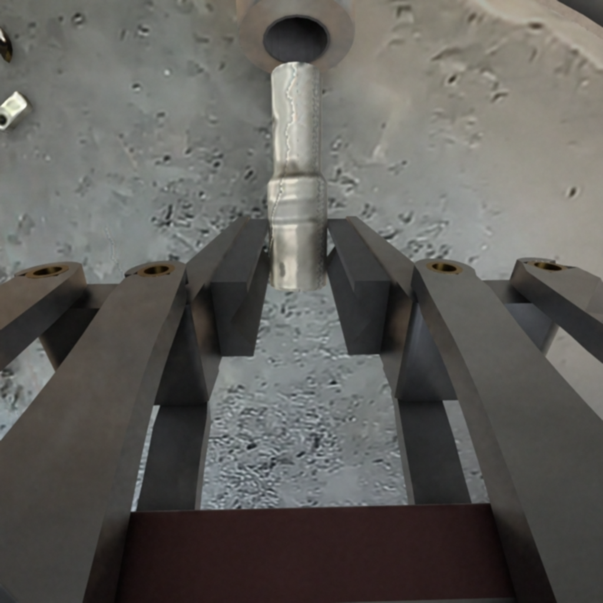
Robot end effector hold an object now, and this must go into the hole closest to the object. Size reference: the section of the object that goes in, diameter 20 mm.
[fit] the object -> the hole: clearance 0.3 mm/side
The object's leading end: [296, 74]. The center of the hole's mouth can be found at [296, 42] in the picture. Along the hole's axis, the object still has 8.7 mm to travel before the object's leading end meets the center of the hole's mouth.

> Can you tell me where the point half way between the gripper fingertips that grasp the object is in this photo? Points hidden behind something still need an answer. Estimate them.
[298, 243]
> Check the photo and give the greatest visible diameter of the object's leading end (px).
52
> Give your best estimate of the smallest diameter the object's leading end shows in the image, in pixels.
26
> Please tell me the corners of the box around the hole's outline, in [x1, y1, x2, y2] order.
[265, 17, 327, 63]
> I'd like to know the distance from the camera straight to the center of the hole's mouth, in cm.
13.3 cm
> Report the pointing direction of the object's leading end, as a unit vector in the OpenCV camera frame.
[-0.01, -0.97, -0.24]
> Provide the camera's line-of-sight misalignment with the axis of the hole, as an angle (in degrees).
56
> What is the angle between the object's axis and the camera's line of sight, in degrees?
67
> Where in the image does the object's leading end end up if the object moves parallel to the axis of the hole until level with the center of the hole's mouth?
[295, 47]
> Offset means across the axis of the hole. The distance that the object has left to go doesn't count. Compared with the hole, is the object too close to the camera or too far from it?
Too far
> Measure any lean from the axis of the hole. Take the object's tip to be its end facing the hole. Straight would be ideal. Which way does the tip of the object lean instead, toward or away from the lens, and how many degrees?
Toward the lens, 7°
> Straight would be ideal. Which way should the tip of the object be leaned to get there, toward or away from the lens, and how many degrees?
Away from the lens, 7°
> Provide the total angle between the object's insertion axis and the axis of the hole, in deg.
7
